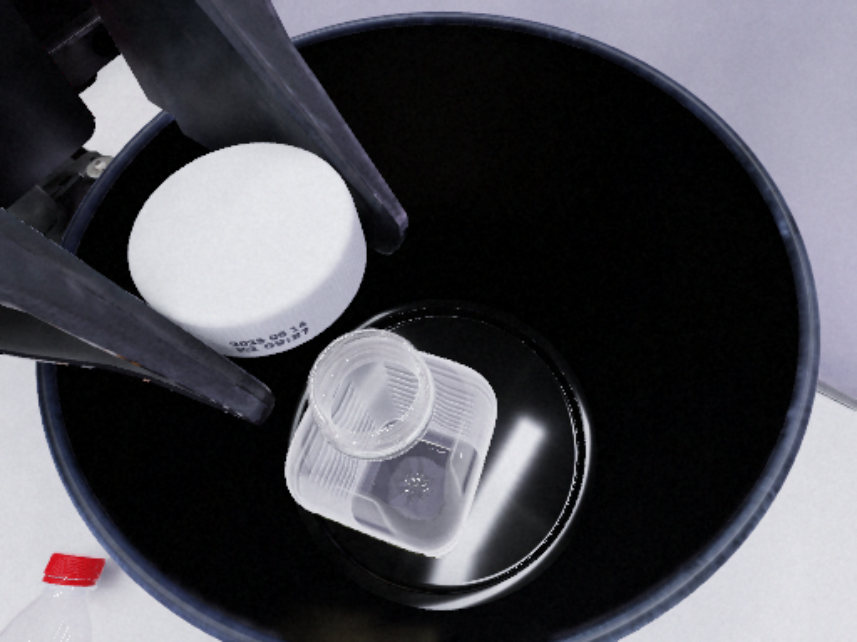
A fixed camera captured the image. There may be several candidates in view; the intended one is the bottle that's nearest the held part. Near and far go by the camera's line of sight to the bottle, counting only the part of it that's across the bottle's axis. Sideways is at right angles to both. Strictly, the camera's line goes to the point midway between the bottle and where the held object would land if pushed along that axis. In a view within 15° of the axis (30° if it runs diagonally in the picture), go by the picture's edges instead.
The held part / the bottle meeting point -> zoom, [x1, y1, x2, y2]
[40, 150, 500, 610]
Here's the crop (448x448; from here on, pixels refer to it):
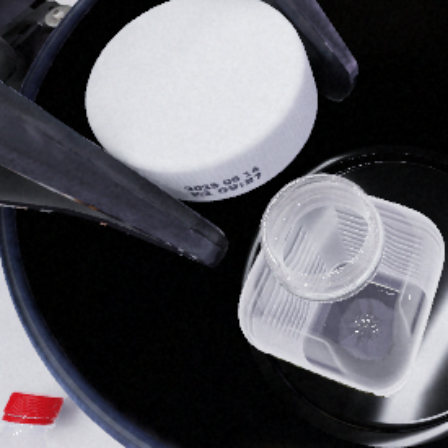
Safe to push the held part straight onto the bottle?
No. Shift the held part 7 mm right and 7 mm toward the camera. Then guide it straight on.
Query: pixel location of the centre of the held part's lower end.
x=219, y=109
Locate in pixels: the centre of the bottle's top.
x=317, y=223
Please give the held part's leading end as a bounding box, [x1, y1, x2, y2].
[120, 33, 317, 201]
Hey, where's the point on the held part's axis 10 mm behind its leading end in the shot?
x=199, y=79
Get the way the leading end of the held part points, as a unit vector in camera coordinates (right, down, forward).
[0.06, 0.44, 0.89]
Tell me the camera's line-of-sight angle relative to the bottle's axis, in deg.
22°
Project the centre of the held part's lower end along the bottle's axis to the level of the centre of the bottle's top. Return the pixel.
x=286, y=215
